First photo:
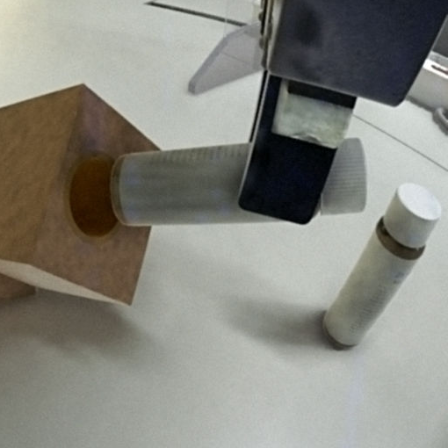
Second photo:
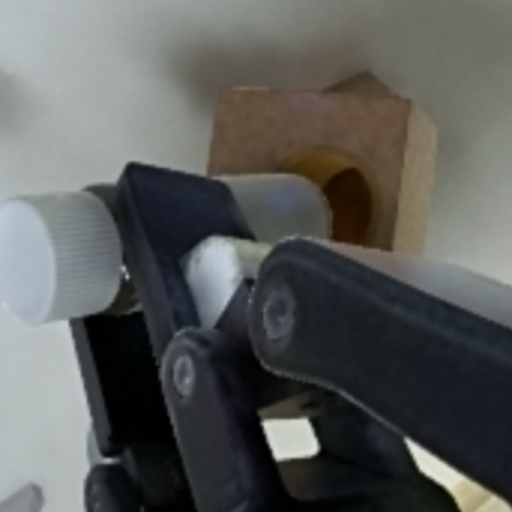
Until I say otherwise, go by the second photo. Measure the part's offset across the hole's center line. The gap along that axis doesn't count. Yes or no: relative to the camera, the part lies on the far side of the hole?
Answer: Yes
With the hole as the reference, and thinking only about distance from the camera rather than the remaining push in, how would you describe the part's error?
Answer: Further from the camera than the target
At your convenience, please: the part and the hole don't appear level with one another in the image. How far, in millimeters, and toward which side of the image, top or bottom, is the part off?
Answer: Toward the bottom, 4.1 mm
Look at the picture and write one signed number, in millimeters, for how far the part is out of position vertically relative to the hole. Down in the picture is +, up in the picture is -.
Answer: +4.1 mm
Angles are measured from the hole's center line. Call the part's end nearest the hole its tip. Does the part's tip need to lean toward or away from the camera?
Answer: It needs to lean away from the camera.
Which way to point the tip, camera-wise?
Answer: Away from the camera.
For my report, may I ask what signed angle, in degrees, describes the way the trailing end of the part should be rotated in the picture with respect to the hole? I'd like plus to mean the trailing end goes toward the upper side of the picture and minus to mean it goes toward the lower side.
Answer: +6°
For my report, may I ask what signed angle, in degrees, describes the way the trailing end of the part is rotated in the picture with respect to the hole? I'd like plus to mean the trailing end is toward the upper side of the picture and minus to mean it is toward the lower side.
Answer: -6°
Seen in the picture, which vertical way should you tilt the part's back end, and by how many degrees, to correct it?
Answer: Up, 6°
